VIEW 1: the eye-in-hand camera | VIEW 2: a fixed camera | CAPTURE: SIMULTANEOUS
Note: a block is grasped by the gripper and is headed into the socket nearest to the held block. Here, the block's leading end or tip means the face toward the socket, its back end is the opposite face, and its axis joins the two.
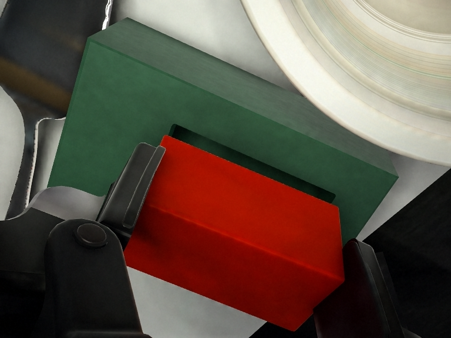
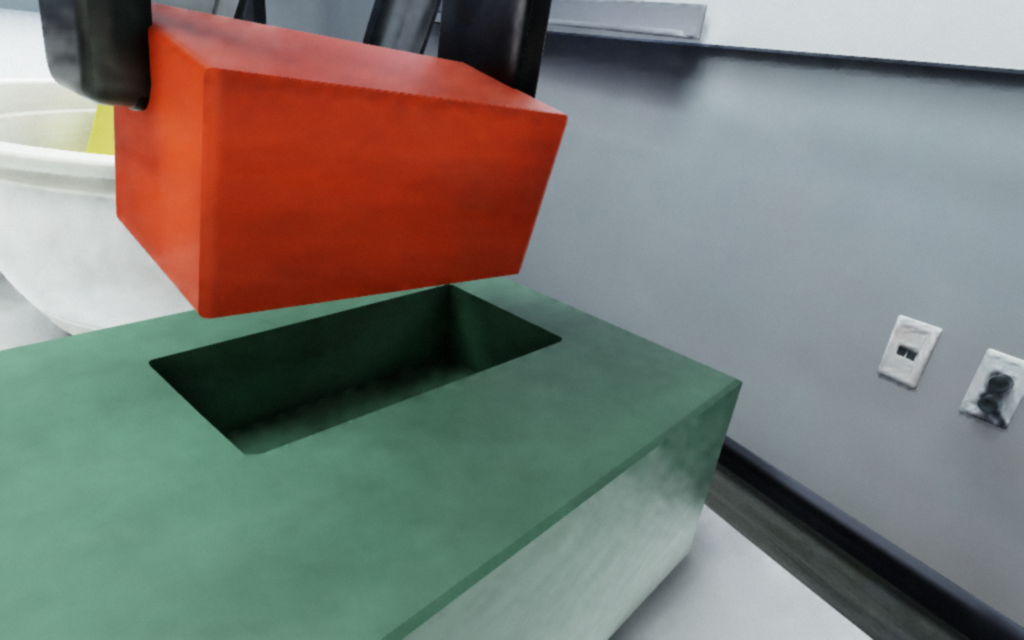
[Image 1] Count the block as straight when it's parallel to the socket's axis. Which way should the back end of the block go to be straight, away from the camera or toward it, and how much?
Toward the camera, 12 degrees.
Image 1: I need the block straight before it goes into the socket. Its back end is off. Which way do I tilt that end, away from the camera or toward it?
Toward the camera.
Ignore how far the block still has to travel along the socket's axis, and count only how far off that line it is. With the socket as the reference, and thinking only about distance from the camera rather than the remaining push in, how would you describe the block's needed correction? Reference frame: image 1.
Further from the camera
